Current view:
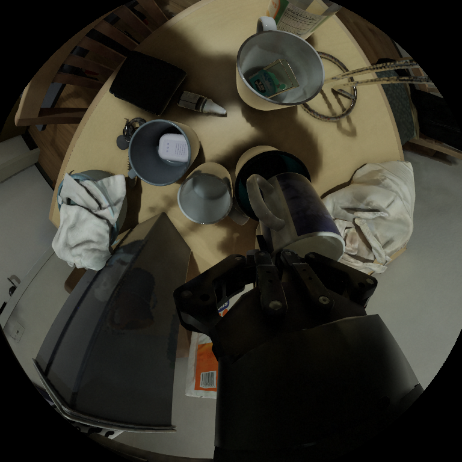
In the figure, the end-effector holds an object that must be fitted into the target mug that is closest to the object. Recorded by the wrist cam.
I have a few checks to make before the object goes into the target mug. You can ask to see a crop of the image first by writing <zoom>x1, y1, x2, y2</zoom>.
<zoom>210, 120, 360, 270</zoom>
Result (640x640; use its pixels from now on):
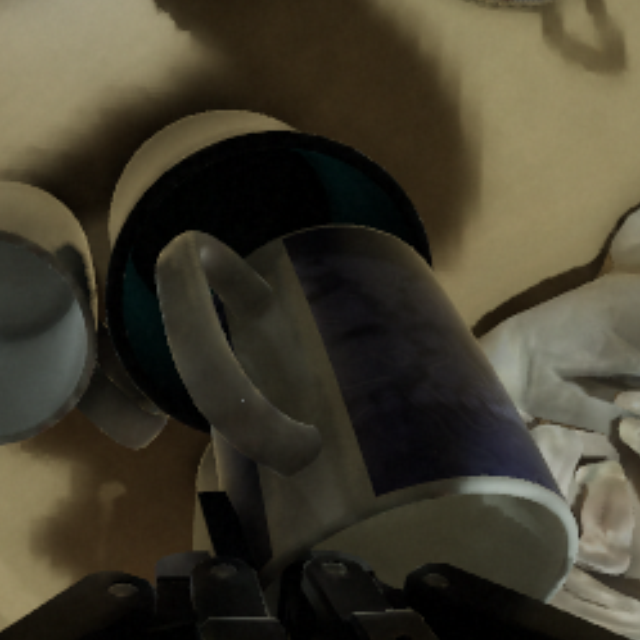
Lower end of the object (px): (323, 334)
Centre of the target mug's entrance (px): (278, 301)
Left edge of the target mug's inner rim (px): (120, 298)
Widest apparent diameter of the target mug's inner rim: 305 px
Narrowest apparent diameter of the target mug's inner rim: 279 px
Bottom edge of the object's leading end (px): (299, 425)
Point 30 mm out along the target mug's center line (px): (303, 342)
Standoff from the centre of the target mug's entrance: 10.6 mm
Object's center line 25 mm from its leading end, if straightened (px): (348, 372)
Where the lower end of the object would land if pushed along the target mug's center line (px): (313, 320)

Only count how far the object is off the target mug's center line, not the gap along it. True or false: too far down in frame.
True

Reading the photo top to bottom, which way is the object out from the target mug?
Toward the bottom

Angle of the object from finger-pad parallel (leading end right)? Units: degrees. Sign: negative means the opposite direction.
-1

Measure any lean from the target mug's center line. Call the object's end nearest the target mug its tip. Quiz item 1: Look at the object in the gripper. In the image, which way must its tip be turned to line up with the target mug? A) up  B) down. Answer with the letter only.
B

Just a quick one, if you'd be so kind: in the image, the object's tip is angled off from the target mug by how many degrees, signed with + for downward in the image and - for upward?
-13°
